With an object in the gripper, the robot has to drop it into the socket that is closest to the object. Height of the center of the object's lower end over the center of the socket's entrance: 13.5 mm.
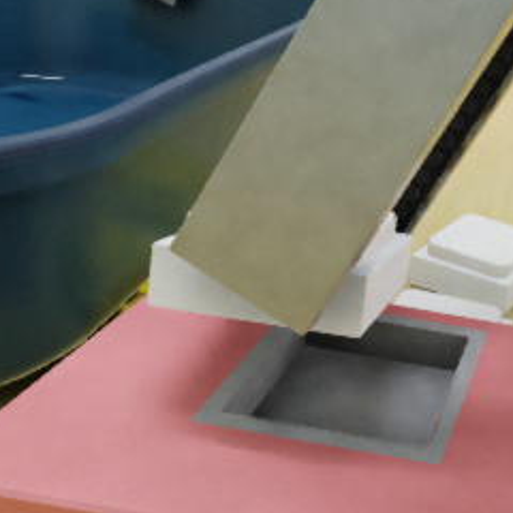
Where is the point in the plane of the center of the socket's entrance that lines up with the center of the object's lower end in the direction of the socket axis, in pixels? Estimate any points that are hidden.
x=290, y=361

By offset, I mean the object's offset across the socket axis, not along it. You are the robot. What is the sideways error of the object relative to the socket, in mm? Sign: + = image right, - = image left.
-11 mm

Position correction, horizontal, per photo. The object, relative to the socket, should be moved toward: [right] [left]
Right

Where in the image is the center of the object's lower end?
x=292, y=293

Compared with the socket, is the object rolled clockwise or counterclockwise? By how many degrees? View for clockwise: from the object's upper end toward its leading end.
counterclockwise, 3 degrees

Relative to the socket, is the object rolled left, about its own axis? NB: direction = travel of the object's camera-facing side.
no

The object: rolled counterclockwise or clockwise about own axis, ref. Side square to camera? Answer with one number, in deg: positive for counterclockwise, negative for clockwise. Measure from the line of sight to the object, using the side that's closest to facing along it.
-18

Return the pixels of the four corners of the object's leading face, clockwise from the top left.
x=145, y=305, x=238, y=257, x=406, y=284, x=359, y=339

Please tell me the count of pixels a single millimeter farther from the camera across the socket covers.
3.4

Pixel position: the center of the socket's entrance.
x=358, y=370

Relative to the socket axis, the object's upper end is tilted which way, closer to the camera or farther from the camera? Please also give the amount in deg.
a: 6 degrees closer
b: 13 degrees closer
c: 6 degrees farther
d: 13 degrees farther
d

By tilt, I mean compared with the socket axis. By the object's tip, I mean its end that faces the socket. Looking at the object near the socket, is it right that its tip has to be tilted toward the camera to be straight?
No

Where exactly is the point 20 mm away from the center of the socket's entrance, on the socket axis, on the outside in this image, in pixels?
x=365, y=269
